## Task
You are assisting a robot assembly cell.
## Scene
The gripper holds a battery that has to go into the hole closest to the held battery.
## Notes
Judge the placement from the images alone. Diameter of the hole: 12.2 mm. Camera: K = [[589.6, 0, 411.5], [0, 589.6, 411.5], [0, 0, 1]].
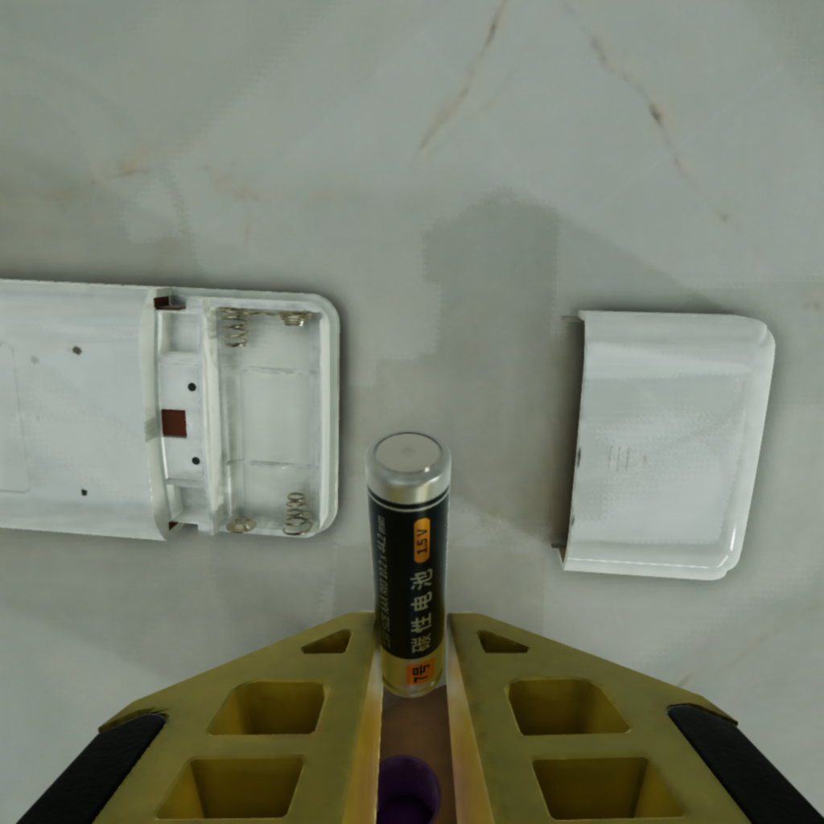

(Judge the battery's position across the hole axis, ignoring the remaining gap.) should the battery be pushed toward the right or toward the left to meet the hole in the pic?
toward the left

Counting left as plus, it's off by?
-2 mm

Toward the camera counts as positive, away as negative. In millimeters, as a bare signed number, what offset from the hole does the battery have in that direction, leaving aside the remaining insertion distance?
-8

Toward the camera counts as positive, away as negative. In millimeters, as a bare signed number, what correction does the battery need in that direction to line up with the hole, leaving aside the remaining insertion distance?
8
